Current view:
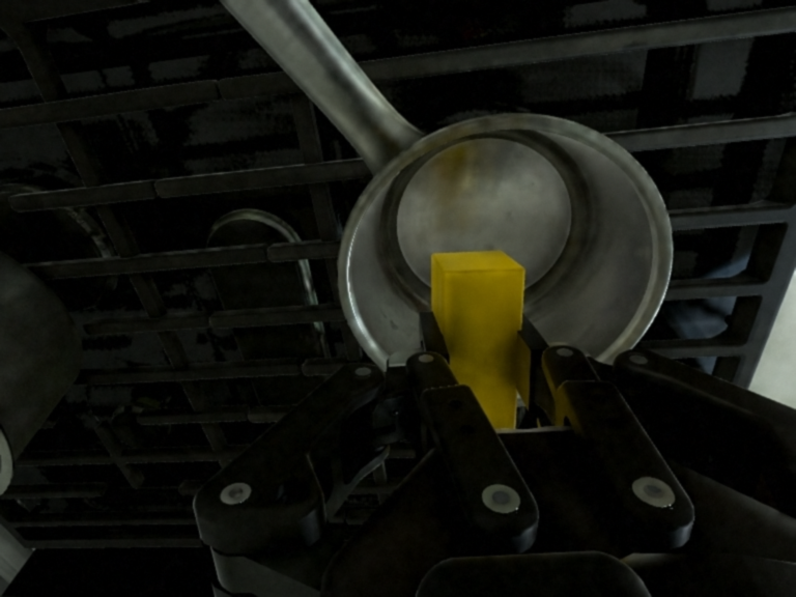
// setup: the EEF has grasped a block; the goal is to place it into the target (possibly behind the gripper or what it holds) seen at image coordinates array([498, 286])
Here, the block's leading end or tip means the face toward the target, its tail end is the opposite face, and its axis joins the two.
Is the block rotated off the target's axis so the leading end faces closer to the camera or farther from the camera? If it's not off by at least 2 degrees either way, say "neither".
farther

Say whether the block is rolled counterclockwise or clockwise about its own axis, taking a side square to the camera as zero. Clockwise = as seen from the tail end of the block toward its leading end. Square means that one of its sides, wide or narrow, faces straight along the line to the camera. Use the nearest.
clockwise

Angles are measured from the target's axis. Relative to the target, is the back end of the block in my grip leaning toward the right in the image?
Yes

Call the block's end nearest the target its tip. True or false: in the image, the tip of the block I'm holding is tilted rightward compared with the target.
False

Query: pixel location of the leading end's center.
(464, 344)

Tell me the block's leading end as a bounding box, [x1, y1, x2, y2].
[430, 249, 502, 427]

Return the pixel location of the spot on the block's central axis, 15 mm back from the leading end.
(472, 360)

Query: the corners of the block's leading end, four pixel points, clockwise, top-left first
(430, 252), (502, 249), (494, 423), (432, 427)

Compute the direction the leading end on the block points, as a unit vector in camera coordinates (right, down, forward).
[-0.06, -0.31, 0.95]

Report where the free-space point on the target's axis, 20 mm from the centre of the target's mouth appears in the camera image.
(504, 309)

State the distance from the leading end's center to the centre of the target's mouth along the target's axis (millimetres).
39.5

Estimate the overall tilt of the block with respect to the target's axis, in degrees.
15
